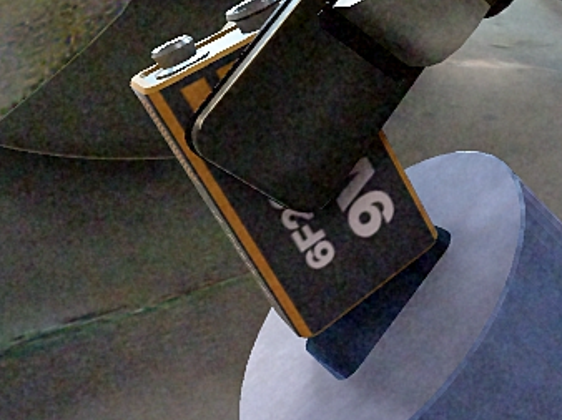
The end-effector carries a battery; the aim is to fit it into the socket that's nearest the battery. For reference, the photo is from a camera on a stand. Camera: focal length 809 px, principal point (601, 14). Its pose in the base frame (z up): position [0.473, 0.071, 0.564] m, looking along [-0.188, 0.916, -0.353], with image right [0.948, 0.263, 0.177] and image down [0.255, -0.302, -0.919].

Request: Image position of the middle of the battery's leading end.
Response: (359, 274)
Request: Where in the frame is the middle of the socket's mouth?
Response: (378, 290)
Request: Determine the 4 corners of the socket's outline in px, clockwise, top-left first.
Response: (405, 211), (457, 235), (344, 386), (300, 345)
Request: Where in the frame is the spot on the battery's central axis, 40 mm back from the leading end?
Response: (239, 68)
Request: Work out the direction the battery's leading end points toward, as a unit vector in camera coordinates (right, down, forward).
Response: [0.36, 0.88, 0.32]
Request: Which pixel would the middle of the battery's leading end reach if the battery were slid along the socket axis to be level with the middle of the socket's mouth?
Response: (380, 290)
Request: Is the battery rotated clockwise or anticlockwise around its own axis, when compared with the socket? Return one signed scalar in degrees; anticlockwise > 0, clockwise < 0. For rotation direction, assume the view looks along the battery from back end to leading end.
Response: -2.3
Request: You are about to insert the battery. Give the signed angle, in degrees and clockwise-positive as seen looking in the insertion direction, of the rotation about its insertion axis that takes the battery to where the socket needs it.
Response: -2.3°
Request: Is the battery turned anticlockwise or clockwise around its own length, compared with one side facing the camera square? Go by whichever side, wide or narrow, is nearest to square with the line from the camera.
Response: Anticlockwise
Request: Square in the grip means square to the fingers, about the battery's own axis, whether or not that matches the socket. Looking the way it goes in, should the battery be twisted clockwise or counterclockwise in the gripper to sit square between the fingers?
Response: It should be twisted clockwise in the gripper.
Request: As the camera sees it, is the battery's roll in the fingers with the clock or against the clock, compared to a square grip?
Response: against the clock
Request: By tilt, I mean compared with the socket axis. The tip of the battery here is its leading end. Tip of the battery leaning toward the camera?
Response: Yes
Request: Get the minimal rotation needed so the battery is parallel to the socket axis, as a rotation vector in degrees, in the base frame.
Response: [13, -8, 7]
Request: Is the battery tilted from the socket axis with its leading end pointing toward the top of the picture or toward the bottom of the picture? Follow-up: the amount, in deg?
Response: Down, 17.0°
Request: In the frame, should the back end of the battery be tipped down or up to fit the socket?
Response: down
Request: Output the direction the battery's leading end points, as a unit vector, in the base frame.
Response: [0.50, 0.12, -0.86]
